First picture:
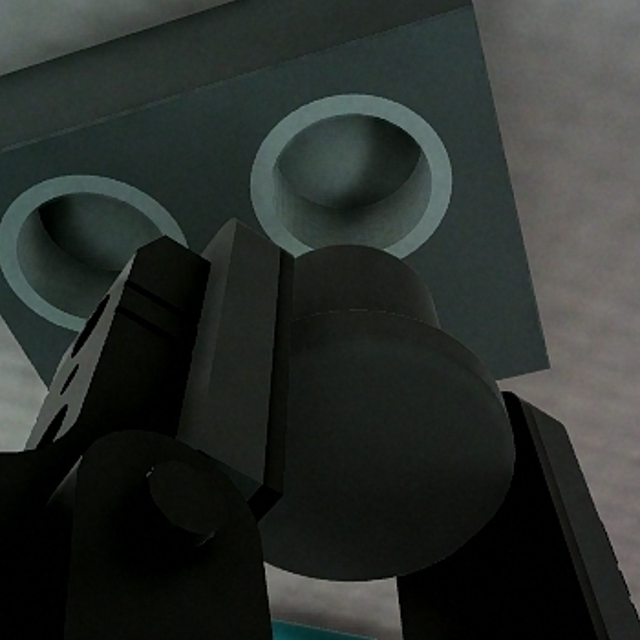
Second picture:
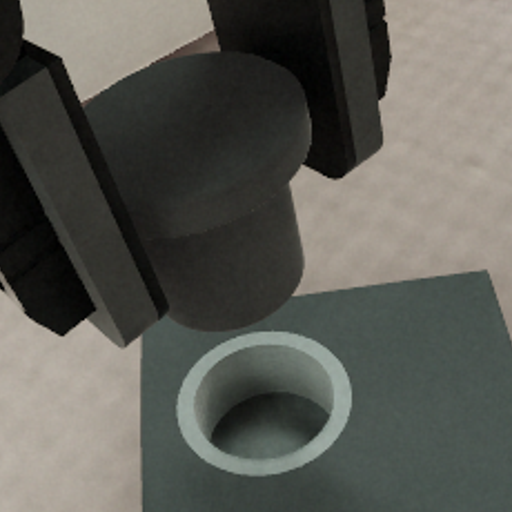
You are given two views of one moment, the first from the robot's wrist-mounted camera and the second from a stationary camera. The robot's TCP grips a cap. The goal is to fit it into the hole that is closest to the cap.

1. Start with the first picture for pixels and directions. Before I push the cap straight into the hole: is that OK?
Not yet. Tilt the cap's back end 4.9° away from the viewer, pivoting on its leading end. Shift the cap 2.0 mm to the right. Then slide it straight in.
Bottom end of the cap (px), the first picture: (344, 318)
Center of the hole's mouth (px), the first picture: (351, 188)
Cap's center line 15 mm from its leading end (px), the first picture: (349, 394)
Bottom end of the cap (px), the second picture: (230, 278)
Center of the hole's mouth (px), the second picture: (263, 399)
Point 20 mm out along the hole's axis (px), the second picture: (246, 321)
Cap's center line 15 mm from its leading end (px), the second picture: (203, 197)
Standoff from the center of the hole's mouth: 31.6 mm
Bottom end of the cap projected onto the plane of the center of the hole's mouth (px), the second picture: (259, 408)
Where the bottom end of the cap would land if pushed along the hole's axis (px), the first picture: (337, 187)
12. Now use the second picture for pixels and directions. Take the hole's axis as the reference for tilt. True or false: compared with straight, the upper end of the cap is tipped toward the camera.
False
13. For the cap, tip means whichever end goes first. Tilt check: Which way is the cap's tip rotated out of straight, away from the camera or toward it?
The tip is rotated 1.9° toward the camera.
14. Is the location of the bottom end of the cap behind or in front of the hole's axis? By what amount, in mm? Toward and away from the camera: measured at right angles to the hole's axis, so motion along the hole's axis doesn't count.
1.7 mm in front
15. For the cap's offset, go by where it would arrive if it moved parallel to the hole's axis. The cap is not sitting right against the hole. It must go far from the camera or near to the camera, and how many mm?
Far from the camera, by 1.7 mm.
